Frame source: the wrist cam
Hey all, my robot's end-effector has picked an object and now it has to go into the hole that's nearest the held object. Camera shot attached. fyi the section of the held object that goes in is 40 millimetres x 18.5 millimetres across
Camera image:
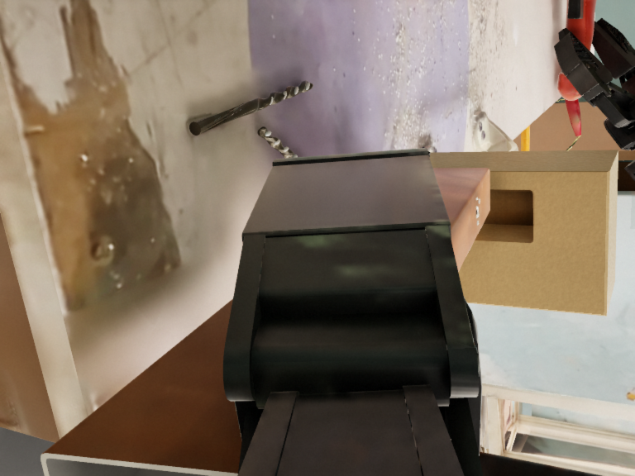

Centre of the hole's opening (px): [479, 215]
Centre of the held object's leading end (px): [440, 190]
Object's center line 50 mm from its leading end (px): [409, 226]
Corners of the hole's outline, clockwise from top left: [428, 188], [532, 190], [533, 243], [431, 238]
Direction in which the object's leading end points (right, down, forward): [0.37, -0.31, 0.88]
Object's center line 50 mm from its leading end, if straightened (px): [395, 227]
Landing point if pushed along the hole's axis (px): [451, 180]
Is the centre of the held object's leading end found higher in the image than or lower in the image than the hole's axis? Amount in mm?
Higher, 13.5 mm
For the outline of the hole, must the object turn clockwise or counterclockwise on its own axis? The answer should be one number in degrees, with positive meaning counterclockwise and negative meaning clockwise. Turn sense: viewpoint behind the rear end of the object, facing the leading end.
1
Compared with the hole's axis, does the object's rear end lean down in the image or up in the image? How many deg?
Up, 1°
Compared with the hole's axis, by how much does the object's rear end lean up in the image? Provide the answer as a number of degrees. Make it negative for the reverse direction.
1
